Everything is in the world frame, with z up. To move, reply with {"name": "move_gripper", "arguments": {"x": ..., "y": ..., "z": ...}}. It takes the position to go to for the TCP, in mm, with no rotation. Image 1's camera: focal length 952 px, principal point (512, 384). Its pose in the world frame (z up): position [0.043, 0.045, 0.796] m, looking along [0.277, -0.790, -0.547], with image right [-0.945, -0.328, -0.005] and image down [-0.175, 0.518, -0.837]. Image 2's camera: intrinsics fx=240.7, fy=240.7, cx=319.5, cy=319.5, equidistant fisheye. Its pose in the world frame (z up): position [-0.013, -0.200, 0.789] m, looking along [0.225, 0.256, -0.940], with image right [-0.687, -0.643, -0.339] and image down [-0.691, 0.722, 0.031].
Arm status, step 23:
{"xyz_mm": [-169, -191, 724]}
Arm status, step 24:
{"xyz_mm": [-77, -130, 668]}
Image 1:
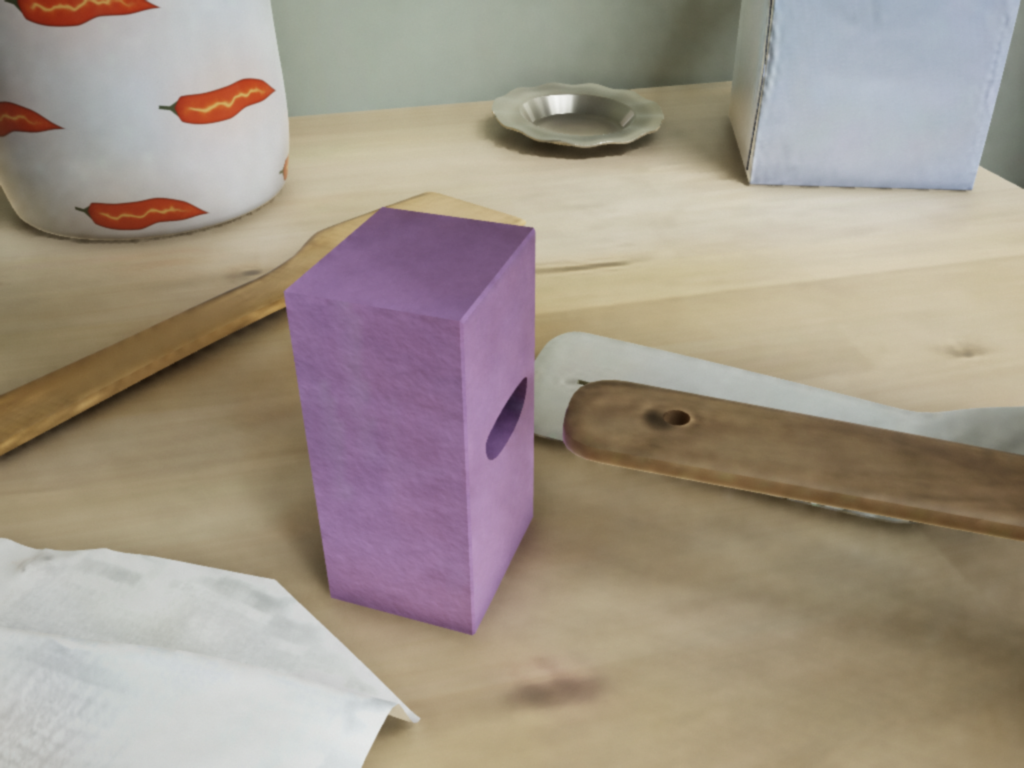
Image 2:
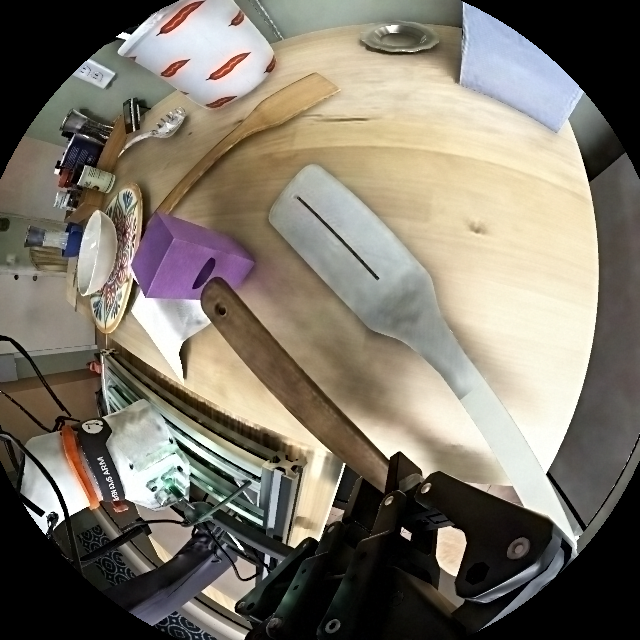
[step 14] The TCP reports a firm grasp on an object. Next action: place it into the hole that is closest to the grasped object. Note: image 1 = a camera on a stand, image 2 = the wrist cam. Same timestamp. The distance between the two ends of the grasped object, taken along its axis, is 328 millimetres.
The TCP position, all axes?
[-77, -130, 668]
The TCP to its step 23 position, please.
{"name": "move_gripper", "arguments": {"x": -169, "y": -191, "z": 724}}
